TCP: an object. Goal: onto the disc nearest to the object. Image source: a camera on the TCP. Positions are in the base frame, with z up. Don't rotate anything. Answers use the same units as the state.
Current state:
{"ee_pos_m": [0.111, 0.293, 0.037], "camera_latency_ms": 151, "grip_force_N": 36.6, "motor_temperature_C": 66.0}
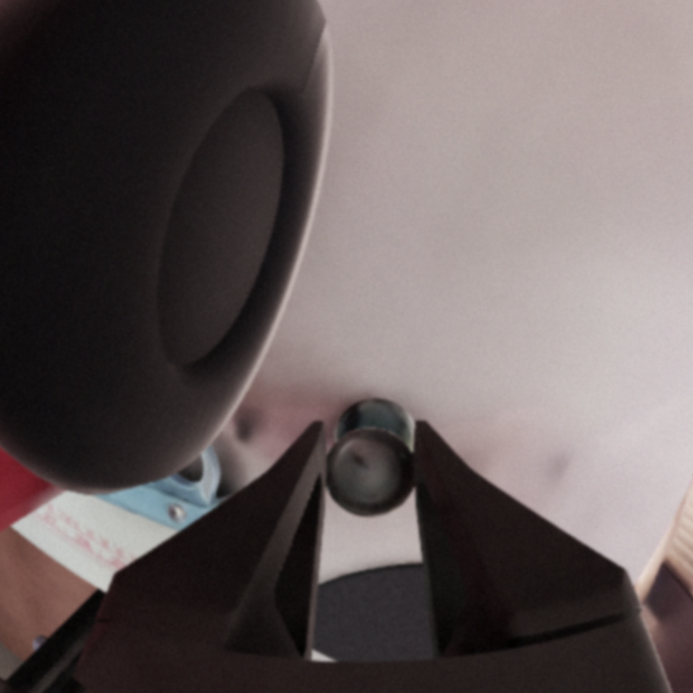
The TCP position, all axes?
[0.111, 0.293, 0.037]
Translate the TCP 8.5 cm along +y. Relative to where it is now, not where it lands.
[0.000, 0.085, 0.000]
